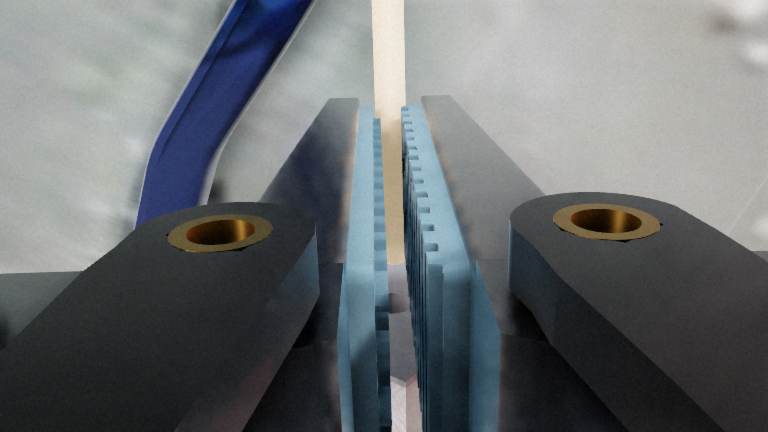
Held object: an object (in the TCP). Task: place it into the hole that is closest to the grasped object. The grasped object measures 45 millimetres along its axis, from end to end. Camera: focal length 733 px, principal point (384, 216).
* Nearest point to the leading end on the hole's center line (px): (391, 268)
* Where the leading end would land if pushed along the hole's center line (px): (394, 295)
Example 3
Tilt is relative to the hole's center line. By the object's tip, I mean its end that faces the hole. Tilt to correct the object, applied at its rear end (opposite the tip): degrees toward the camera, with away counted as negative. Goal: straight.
3.7°
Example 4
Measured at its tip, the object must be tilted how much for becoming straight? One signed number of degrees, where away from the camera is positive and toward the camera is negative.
+3.7°
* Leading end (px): (394, 261)
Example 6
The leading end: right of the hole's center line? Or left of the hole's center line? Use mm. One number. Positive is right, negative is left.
0
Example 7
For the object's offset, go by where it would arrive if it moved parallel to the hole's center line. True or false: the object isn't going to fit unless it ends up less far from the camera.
True
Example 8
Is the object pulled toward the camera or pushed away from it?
pushed
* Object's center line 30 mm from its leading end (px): (389, 67)
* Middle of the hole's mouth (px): (392, 303)
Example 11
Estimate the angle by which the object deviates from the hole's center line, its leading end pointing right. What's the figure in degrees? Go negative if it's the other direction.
0.9
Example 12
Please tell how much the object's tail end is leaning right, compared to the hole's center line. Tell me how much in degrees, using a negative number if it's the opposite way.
-0.9
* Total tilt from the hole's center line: 3.8°
